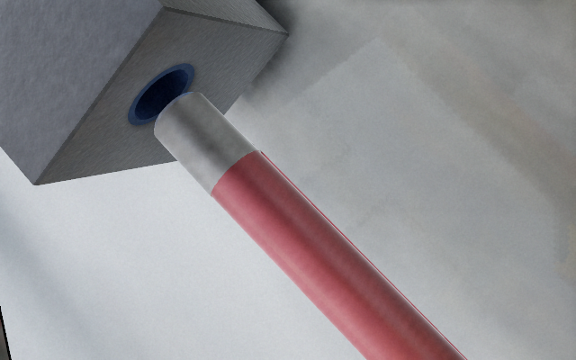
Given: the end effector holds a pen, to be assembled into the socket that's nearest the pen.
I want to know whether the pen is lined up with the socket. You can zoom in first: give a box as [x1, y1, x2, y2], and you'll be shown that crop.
[40, 30, 300, 290]
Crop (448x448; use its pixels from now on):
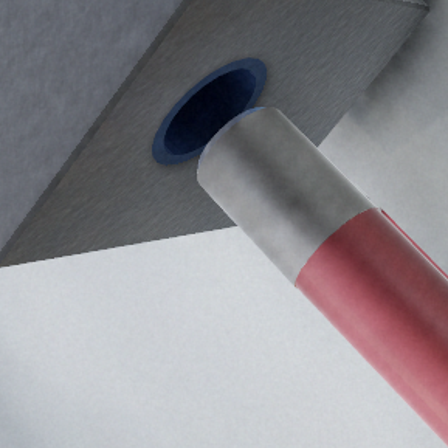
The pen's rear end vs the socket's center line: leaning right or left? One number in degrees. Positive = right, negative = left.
1
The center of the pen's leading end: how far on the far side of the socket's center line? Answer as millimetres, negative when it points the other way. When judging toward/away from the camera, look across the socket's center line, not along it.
-3
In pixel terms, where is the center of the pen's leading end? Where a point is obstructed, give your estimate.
(232, 140)
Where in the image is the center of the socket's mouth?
(210, 112)
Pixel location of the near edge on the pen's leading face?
(218, 125)
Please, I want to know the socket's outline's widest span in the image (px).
118 px
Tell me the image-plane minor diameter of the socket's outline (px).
47 px
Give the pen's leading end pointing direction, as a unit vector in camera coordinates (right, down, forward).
[-0.69, -0.70, 0.18]
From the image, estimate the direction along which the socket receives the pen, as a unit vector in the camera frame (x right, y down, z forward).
[-0.68, -0.71, 0.19]
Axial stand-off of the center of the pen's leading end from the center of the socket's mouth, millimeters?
5 mm
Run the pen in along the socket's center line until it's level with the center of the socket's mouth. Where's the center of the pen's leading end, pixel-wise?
(200, 106)
